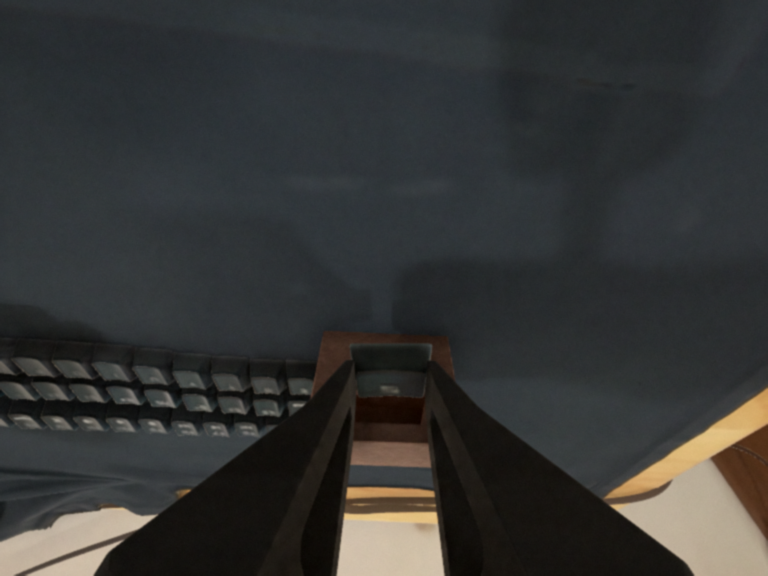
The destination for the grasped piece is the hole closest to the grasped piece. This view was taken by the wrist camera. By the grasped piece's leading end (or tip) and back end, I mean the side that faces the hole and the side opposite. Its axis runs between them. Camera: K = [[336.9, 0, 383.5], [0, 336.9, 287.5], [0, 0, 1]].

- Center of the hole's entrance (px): (388,407)
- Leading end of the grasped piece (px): (390,387)
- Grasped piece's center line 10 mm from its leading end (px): (390,368)
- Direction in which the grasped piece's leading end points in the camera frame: [0.01, 0.80, 0.60]
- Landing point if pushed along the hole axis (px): (388,406)

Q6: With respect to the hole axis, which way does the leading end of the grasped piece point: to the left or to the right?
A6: Right
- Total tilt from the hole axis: 5°
